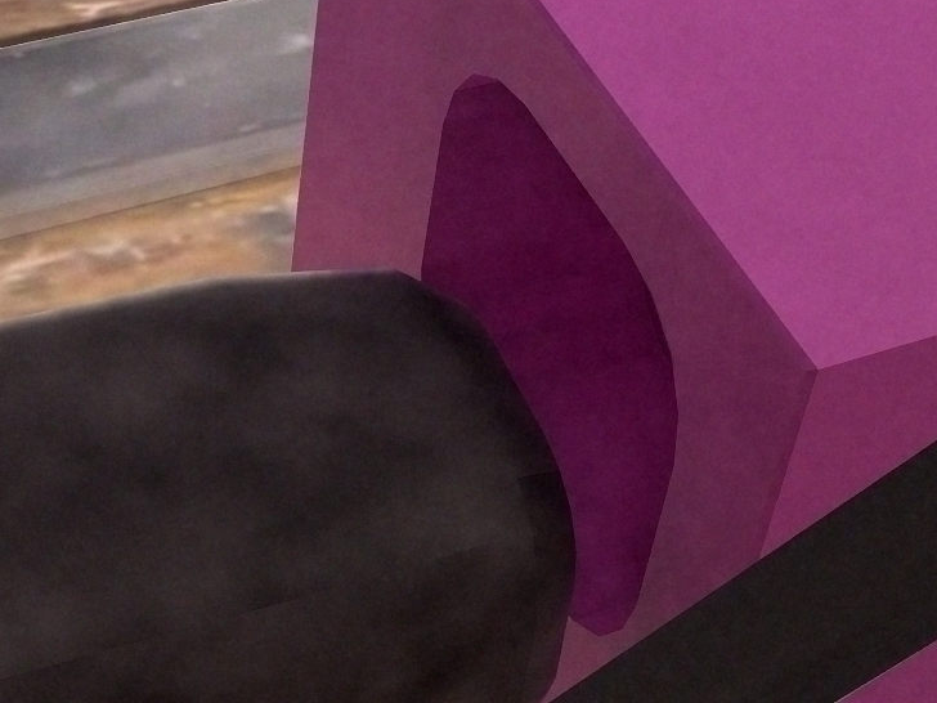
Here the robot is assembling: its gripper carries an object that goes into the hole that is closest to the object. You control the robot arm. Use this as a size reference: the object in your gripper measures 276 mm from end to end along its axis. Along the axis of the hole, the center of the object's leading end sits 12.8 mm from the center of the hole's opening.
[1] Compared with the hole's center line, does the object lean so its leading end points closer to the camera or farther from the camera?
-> closer

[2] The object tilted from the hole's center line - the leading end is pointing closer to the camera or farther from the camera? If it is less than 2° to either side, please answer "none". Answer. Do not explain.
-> closer

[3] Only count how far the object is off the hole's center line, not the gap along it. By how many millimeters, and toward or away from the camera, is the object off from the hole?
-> 5.6 mm toward the camera.

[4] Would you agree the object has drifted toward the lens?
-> Yes

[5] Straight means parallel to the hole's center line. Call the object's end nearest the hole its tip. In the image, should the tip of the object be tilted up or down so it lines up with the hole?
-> up

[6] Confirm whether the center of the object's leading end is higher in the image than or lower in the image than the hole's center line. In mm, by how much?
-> 15.3 mm lower

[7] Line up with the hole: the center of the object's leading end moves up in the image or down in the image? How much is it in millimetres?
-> 15.3 mm up
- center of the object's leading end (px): (494, 498)
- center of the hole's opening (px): (536, 356)
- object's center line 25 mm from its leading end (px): (296, 550)
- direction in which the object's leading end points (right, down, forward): [0.89, -0.19, 0.41]
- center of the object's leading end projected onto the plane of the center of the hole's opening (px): (587, 470)
